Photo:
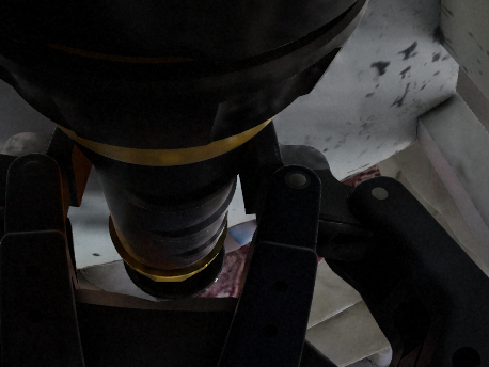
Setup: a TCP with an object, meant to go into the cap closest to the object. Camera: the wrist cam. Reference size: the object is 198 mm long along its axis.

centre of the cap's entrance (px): (174, 252)
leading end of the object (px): (168, 237)
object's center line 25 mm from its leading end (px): (168, 222)
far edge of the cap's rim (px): (173, 211)
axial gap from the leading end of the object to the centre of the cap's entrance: 19 mm
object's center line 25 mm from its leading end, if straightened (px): (168, 219)
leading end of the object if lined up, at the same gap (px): (174, 241)
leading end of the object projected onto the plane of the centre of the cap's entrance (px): (169, 248)

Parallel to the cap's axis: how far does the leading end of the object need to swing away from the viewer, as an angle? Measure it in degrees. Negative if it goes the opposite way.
-3

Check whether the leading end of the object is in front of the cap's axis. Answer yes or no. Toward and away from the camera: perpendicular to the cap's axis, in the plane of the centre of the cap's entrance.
no

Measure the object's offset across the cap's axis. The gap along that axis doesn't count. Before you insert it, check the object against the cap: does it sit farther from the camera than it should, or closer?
Farther

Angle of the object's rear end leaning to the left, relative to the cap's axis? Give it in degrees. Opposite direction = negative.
0
